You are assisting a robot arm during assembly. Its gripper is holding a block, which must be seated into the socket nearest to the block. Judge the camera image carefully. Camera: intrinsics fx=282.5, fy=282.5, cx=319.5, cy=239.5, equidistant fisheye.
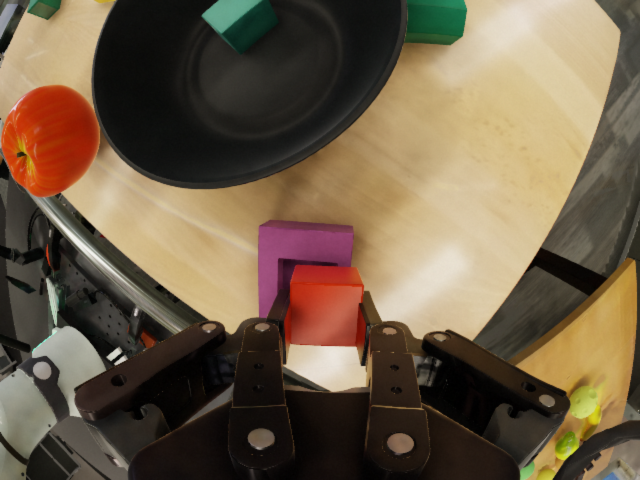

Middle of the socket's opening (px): (306, 288)
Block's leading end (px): (324, 294)
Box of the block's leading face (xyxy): [294, 263, 357, 321]
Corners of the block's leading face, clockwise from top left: (295, 263), (357, 266), (352, 321), (294, 319)
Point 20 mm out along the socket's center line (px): (300, 303)
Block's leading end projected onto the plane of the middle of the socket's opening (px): (325, 289)
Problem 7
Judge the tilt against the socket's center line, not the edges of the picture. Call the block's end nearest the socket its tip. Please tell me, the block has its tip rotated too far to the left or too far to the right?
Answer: Too far to the left.
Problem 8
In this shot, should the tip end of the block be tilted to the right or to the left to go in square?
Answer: It should be tilted to the right.
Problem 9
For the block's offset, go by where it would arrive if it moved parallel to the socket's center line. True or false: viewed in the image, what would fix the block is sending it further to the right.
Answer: False
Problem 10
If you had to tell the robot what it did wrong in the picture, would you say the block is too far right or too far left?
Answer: I'd say it's too far right.
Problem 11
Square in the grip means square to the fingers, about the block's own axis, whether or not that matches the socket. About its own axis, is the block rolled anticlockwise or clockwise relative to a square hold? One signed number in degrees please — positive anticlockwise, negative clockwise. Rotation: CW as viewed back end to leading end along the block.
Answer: -0.5
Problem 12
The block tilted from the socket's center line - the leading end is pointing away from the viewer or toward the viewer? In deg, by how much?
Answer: 1.6° away
